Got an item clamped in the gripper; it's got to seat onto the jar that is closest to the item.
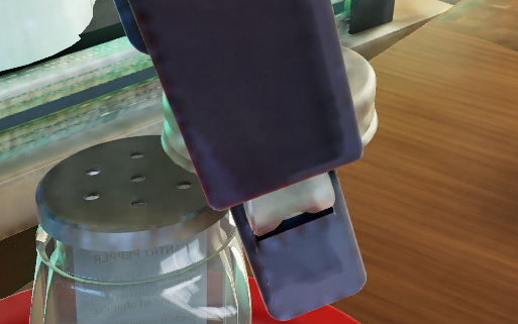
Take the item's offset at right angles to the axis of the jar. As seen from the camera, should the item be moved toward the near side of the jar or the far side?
near

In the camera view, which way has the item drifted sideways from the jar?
To the right

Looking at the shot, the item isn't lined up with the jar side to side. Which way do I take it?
Left

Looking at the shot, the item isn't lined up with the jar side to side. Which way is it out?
Right

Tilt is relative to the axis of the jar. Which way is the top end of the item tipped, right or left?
It's tipped left.
